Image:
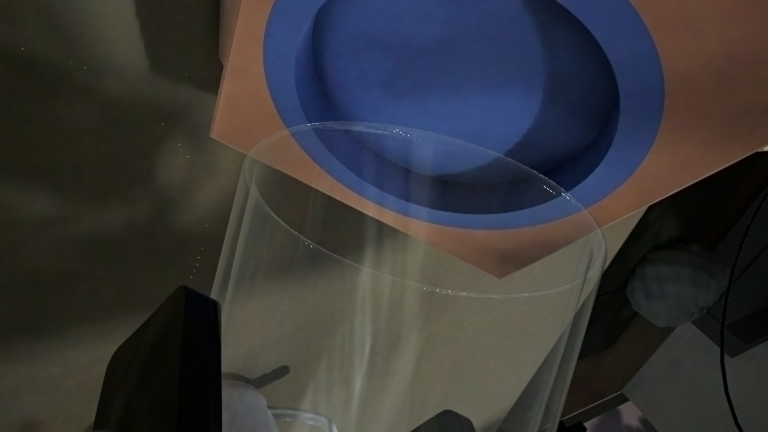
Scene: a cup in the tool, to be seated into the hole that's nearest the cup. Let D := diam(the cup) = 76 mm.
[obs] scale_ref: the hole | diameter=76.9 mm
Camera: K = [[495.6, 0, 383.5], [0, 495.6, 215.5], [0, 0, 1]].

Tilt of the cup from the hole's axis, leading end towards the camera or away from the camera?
Towards
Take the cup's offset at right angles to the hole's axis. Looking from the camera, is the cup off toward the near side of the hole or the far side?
Far side
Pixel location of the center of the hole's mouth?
(444, 119)
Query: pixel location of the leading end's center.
(414, 230)
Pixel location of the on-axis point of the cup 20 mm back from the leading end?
(390, 319)
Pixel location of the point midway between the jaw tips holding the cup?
(314, 366)
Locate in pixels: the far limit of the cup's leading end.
(399, 280)
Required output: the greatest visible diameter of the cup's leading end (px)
373
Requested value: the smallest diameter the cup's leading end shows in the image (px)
155
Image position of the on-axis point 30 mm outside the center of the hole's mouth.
(415, 219)
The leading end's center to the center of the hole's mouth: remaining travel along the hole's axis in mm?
30.6 mm
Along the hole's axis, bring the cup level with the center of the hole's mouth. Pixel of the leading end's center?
(444, 129)
